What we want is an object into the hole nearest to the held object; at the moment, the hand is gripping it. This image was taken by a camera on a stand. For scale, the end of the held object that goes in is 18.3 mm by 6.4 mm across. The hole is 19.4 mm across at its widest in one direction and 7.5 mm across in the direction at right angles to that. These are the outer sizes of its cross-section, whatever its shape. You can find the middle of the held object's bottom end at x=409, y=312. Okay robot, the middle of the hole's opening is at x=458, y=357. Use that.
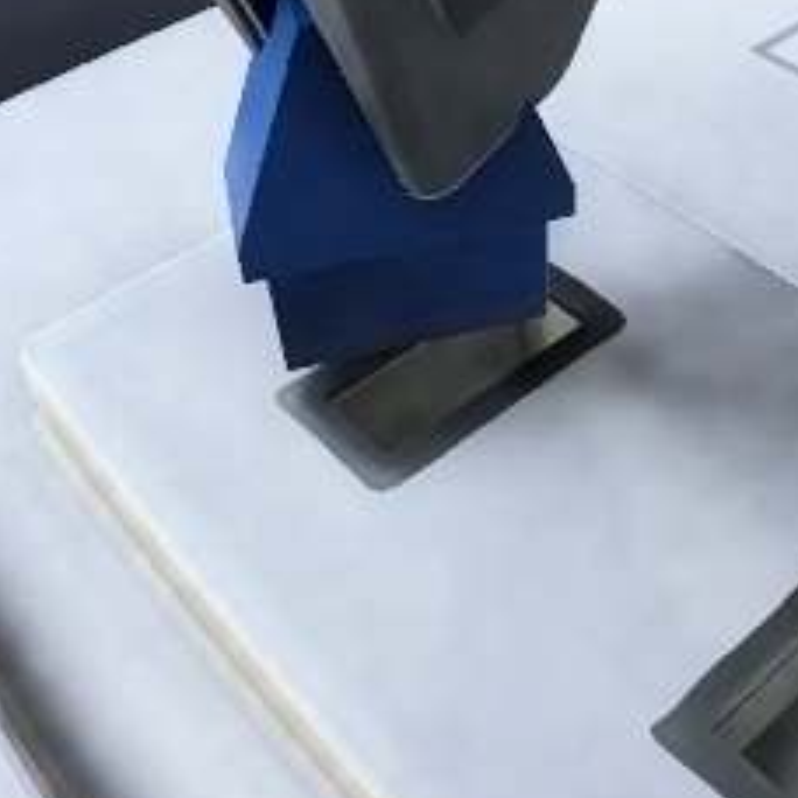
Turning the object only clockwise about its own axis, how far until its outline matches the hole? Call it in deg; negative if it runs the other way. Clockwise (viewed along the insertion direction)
-26
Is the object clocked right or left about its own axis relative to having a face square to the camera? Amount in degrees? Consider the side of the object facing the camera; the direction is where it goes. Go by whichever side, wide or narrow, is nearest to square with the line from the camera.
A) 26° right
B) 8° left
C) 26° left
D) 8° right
D
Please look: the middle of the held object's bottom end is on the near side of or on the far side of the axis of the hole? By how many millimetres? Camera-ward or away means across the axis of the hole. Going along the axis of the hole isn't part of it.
0 mm
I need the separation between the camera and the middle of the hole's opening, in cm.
8.4 cm
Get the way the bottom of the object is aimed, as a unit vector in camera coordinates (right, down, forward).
[0.10, 0.73, 0.67]
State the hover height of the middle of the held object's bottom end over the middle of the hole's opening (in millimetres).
5 mm
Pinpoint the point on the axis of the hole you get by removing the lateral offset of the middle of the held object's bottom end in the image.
x=455, y=310
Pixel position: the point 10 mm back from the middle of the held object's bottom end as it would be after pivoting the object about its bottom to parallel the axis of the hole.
x=399, y=198
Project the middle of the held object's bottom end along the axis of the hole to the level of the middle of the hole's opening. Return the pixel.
x=413, y=359
